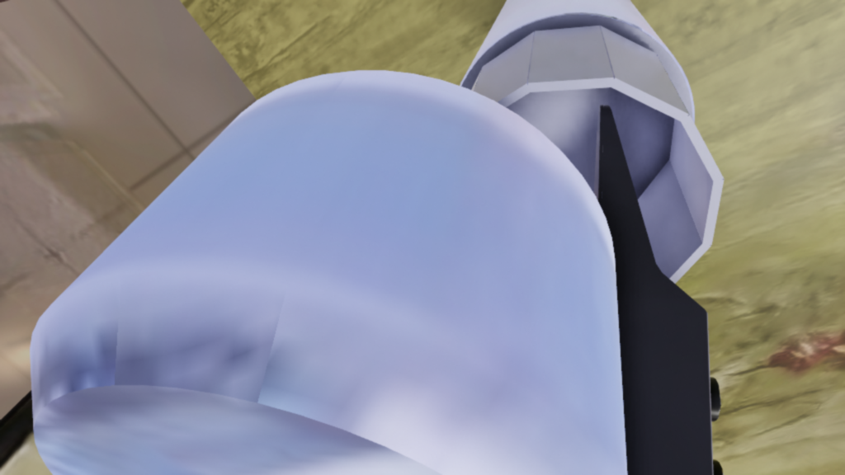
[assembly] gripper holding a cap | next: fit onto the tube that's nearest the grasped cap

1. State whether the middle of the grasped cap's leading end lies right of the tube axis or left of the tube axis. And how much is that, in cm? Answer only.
2.23 cm left
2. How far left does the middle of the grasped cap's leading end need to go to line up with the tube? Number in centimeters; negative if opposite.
-2.23
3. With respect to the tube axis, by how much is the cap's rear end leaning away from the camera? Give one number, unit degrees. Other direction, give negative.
+7
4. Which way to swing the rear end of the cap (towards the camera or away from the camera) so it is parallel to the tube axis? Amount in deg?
7 degrees towards
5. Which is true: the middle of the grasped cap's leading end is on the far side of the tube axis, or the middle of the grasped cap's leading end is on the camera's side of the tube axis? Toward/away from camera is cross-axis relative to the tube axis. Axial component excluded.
Camera's side
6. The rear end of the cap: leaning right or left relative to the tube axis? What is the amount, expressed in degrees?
1 degree left
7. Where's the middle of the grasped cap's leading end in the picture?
(402,256)
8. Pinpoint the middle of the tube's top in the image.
(568,214)
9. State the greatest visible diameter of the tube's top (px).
289
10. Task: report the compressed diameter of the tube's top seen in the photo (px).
239
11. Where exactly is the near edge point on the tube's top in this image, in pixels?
(603,77)
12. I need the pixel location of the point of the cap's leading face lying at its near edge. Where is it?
(405,66)
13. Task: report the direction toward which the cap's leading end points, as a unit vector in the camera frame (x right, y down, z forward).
[0.22, -0.64, 0.73]
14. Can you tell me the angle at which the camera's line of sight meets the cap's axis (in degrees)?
45
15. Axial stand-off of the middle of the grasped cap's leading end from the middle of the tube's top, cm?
2.44 cm
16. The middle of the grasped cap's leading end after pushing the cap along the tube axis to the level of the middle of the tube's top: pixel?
(436,171)
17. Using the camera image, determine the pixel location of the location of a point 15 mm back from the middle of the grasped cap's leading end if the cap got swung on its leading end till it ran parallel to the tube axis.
(369,338)
